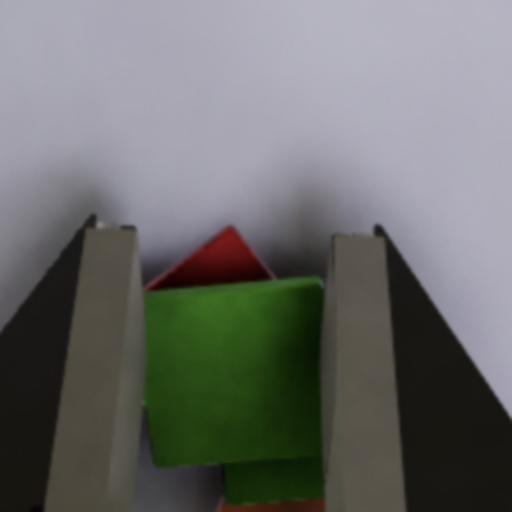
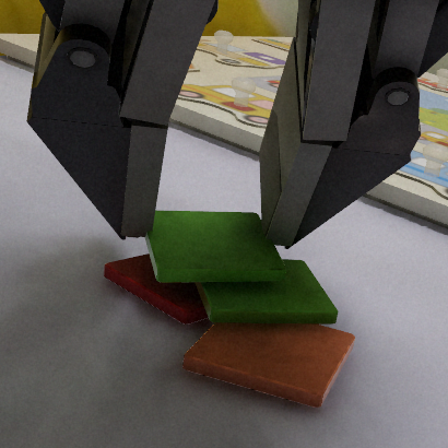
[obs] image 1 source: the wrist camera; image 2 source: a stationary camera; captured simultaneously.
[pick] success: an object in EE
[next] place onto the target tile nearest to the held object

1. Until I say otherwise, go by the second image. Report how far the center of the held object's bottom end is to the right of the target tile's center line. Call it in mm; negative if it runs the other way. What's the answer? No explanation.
-12
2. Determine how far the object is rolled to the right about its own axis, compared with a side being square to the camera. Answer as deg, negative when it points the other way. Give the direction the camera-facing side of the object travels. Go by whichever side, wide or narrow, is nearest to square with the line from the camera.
14
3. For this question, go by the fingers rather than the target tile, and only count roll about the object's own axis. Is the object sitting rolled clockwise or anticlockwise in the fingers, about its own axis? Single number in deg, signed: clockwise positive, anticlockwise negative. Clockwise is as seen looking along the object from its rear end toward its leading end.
-7
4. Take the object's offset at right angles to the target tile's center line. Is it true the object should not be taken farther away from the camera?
Yes
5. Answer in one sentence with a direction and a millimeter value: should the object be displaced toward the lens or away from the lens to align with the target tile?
It should be displaced 6 mm toward the lens.
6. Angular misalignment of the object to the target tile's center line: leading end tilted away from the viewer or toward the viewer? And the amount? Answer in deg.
6° away
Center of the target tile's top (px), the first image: (308, 416)
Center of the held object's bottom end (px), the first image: (236, 368)
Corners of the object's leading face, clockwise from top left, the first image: (131, 292), (321, 274), (337, 442), (155, 458)
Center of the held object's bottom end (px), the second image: (210, 250)
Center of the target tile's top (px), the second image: (262, 282)
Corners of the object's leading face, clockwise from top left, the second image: (139, 221), (256, 223), (285, 281), (156, 283)
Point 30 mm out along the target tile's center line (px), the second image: (286, 144)
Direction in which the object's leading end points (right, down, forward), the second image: [-0.21, 0.88, 0.42]
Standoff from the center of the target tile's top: 3 mm
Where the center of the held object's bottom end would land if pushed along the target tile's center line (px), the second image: (209, 262)
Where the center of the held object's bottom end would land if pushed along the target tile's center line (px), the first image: (236, 361)
